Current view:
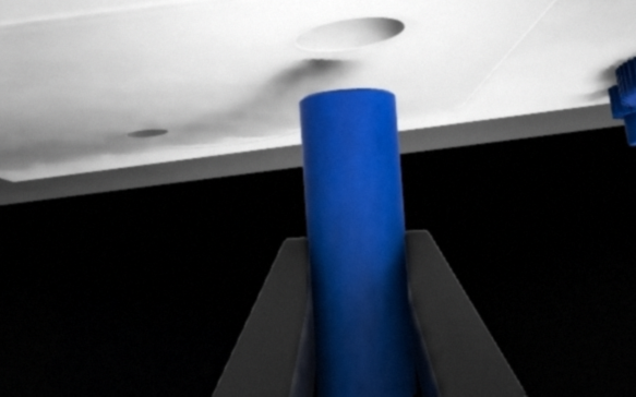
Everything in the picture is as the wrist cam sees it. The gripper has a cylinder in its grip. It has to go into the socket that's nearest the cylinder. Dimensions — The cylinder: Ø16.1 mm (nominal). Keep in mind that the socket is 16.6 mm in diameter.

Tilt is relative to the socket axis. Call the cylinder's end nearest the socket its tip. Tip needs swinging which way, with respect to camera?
Away from the camera.
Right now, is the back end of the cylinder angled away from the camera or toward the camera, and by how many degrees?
Away from the camera, 2 degrees
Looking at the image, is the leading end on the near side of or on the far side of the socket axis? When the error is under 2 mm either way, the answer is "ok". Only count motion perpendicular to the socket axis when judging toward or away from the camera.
Far side
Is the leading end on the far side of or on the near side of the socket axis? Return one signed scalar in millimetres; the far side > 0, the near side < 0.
11.3
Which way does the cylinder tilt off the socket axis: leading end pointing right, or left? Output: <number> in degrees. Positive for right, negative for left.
4
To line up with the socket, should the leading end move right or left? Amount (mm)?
Right, 1.8 mm
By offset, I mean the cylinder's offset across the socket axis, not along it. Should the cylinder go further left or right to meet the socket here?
right
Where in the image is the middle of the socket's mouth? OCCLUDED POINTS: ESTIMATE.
(349, 35)
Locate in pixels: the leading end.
(346, 96)
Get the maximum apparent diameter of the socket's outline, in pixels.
109 px
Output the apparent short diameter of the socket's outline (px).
30 px
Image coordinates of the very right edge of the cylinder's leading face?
(395, 93)
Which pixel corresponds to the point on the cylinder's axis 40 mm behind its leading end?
(363, 337)
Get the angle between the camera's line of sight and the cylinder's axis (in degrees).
80°
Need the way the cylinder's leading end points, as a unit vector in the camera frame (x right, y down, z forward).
[-0.06, -1.00, 0.07]
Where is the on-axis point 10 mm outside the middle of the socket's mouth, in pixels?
(358, 98)
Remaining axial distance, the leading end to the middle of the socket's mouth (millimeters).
7.1 mm
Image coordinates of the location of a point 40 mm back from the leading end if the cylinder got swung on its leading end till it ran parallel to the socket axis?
(380, 337)
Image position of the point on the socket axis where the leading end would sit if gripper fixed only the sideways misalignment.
(356, 80)
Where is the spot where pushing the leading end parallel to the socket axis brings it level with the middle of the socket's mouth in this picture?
(341, 55)
